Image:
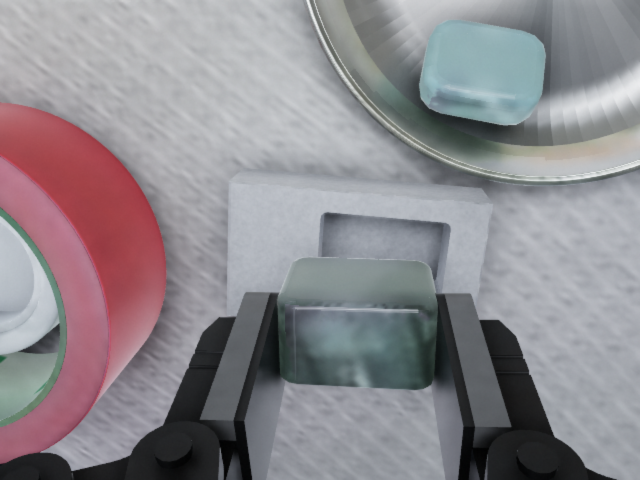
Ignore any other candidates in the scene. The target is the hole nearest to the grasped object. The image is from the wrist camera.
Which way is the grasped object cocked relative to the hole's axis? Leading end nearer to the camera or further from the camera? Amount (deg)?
Nearer, 1°
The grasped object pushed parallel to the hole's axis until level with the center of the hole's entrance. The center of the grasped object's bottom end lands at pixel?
[363, 245]
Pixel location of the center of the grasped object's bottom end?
[360, 293]
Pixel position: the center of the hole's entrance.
[381, 257]
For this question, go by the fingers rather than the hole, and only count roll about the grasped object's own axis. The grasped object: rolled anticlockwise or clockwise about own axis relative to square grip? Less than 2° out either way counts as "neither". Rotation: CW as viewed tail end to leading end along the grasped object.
neither
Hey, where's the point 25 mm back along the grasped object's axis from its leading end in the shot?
[355, 348]
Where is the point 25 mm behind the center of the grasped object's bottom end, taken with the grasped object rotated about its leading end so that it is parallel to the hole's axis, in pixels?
[356, 346]
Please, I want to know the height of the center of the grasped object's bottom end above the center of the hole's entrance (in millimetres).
35 mm
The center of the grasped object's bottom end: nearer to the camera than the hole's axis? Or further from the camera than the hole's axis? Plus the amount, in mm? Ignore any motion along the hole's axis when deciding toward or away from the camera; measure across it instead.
Nearer, 3 mm
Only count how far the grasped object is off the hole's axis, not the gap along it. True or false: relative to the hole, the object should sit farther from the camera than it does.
True
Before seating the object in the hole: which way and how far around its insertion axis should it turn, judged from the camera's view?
clockwise 4°
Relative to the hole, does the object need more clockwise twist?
Yes.
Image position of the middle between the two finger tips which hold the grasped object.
[356, 349]
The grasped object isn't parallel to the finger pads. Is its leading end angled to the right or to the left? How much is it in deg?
Right, 1°
